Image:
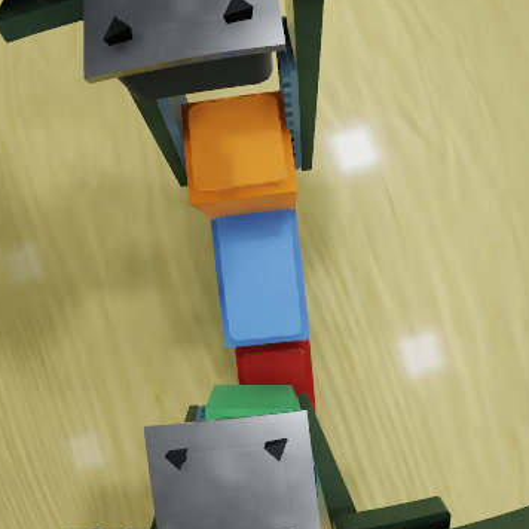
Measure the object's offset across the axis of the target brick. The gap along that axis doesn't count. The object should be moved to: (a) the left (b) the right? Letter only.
b

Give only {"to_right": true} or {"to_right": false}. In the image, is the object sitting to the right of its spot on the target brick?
{"to_right": false}

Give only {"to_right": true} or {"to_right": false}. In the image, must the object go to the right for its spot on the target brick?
{"to_right": true}

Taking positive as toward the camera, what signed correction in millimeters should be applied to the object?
+17 mm

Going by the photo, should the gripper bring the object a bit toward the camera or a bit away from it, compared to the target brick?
A bit toward the camera, 17 mm.

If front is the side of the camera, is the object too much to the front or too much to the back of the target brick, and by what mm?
Too much to the back, 17 mm.

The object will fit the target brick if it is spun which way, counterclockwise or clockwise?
counterclockwise

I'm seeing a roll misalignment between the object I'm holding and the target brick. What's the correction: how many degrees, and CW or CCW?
6° CCW
